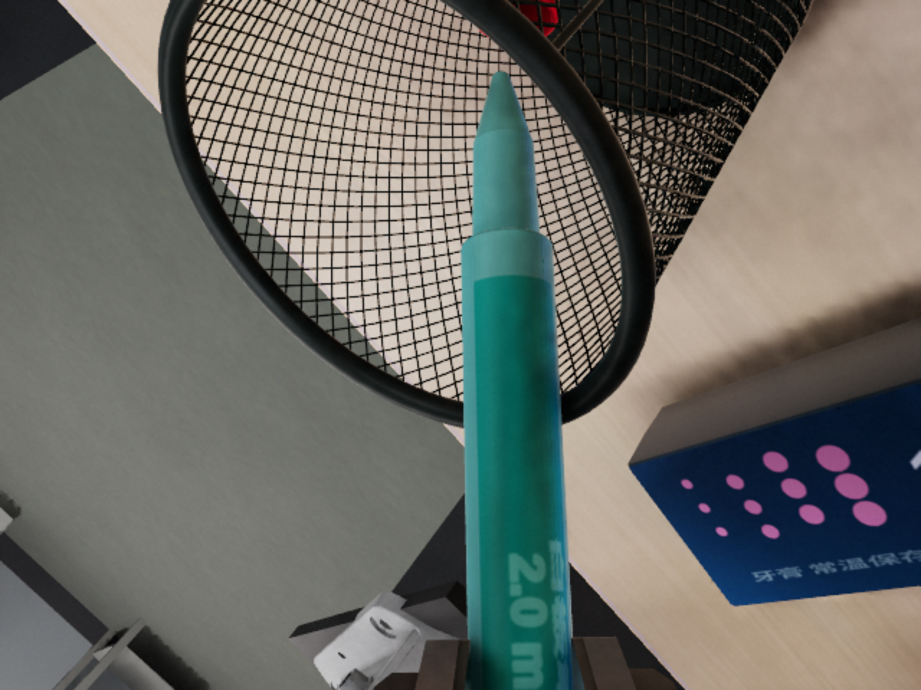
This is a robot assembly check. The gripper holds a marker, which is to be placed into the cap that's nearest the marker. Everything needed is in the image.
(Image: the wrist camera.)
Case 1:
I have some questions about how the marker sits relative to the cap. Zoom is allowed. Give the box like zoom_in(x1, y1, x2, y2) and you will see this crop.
zoom_in(360, 0, 670, 310)
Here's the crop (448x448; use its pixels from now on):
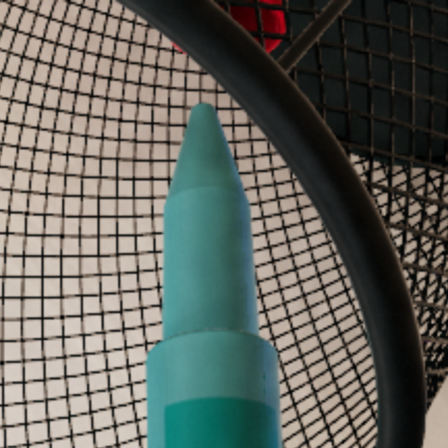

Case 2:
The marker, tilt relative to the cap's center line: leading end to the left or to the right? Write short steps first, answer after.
Leading end at [203, 107]
30 mm back along its center line: [210, 317]
If it were straight, that would be at [193, 316]
The difference has a component of 16.8 px to the right
At about 8.17 px/mm, that's 16.8 / 8.17 = 2.1 mm
Its rear end leans asin(2.1 / 30) = 4° that way, so its leading end points to the left
Final answer: left

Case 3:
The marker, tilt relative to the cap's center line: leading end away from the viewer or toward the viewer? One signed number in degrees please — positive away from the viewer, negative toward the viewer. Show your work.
Leading end at [203, 107]
30 mm back along its center line: [210, 317]
If it were straight, that would be at [193, 316]
The difference has a component of 1.0 px away from the viewer
At about 3.67 px/mm, that's 1.0 / 3.67 = 0.3 mm
Its rear end leans asin(0.3 / 30) = 1° that way, so its leading end points toward the viewer
Final answer: -1

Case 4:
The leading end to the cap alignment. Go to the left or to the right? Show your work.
Leading end at [203, 107], cap at [224, 27]
Gap along the axis ≈ 12.4 mm
Pushed straight in, it lands at [206, 27]
Its miss has a component of 18.0 px to the left
Scale that way ≈ 7.57 px/mm
Offset = 18.0 / 7.57 = 2.4 mm
Final answer: right
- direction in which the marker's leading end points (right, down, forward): [-0.02, -0.95, 0.32]
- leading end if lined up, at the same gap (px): [221, 108]
